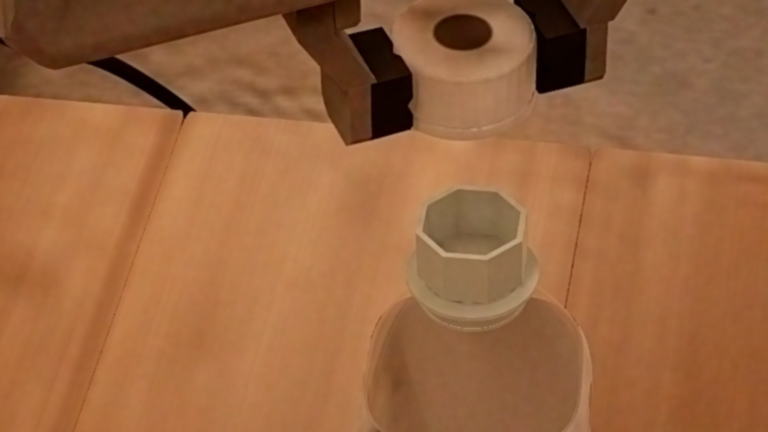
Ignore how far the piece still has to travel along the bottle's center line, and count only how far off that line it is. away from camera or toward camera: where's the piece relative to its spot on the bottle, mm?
toward camera, 0.7 mm
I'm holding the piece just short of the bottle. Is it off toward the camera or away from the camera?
It's off toward the camera.
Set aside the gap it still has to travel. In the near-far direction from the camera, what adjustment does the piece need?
Move it farther from the camera.
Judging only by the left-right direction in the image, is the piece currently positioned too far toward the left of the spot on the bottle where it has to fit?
Yes
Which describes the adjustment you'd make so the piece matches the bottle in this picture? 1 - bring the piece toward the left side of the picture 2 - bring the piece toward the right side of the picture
2
